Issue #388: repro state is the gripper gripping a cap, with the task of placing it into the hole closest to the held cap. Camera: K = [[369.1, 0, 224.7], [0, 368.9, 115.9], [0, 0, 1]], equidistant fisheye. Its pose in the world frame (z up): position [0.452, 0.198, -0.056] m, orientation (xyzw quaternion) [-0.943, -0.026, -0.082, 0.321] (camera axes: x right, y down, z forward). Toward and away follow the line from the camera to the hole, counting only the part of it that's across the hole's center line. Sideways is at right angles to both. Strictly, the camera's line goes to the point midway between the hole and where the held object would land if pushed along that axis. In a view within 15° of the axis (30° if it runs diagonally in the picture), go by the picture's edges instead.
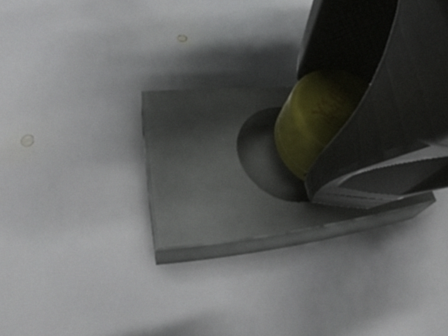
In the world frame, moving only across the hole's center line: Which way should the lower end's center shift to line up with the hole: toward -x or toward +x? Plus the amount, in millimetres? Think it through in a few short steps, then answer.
Move to the right ≈ -6.7 mm, along [0.83, -0.56, 0.00]
Move further from the camera ≈ -4.5 mm, along [0.56, 0.83, 0.00]
x: -6.7 × 0.83 + -4.5 × 0.56 = -8.1 mm
So: 8.1 mm -x

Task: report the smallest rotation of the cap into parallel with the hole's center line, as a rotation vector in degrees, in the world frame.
[-4, 1, 0]

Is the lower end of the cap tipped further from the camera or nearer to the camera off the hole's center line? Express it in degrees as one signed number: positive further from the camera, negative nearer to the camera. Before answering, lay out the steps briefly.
Lower end at [324, 141]
10 mm back along its center line: [337, 123]
If it were straight, that would be at [337, 121]
The difference has a component of 1.7 px nearer to the camera
At about 2.54 px/mm, that's 1.7 / 2.54 = 0.7 mm
Its upper end leans asin(0.7 / 10) = 4° that way, so its lower end points further from the camera
So: 4

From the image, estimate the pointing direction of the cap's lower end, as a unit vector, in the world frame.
[0.02, 0.06, -1.00]
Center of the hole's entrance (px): [291, 151]
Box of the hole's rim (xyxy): [236, 107, 342, 202]
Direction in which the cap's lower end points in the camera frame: [-0.15, 0.55, 0.82]
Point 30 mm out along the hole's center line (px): [329, 86]
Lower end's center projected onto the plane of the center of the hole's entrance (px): [315, 153]
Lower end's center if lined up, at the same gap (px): [298, 138]
